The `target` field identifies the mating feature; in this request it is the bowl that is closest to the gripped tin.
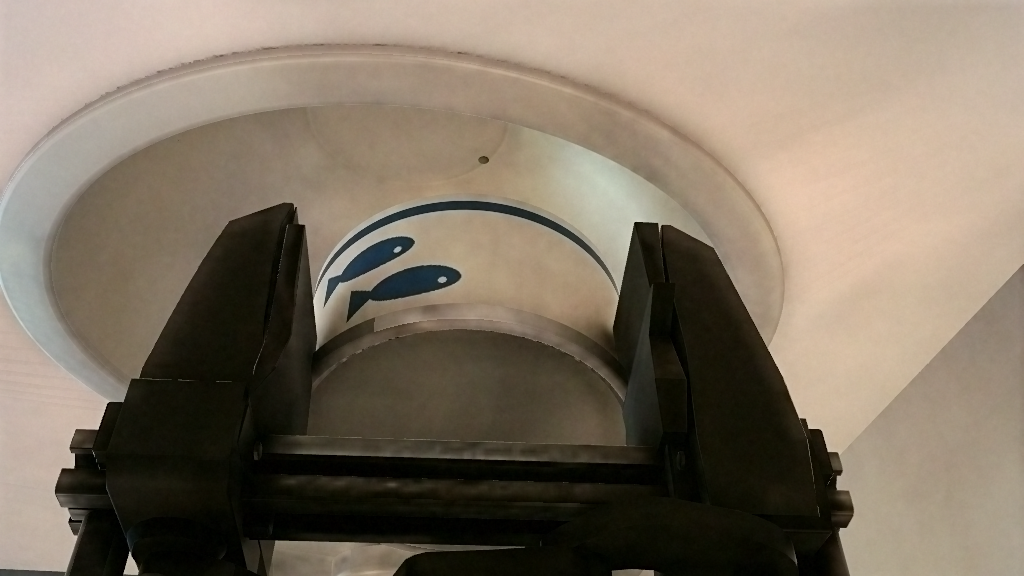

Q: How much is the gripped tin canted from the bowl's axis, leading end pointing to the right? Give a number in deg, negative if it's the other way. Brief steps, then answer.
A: Leading end at [468, 319]
20 mm back along its center line: [465, 398]
If it were straight, that would be at [465, 412]
The difference has a component of 0.6 px to the left
At about 5.49 px/mm, that's 0.6 / 5.49 = 0.1 mm
Its rear end leans asin(0.1 / 20) = 0° that way
=> 0
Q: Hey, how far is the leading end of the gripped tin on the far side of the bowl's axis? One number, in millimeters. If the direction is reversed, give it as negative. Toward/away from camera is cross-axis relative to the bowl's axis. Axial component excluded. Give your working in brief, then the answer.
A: Leading end at [468, 319], bowl at [399, 335]
Gap along the axis ≈ 8.6 mm
Pushed straight in, it lands at [469, 283]
Its miss has a component of 56.5 px nearer to the camera
Scale that way ≈ 2.56 px/mm
Offset = 56.5 / 2.56 = 22.1 mm
=> -22.1
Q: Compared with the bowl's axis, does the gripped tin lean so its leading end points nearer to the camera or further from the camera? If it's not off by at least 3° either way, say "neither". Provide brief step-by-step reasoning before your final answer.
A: Leading end at [468, 319]
20 mm back along its center line: [465, 398]
If it were straight, that would be at [465, 412]
The difference has a component of 11.1 px nearer to the camera
At about 2.51 px/mm, that's 11.1 / 2.51 = 4.4 mm
Its rear end leans asin(4.4 / 20) = 13° that way, so its leading end points further from the camera
=> Further
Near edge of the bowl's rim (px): [400, 107]
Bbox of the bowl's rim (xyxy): [50, 108, 732, 467]
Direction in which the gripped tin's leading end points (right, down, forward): [-0.01, -0.69, 0.72]
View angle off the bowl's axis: 59°
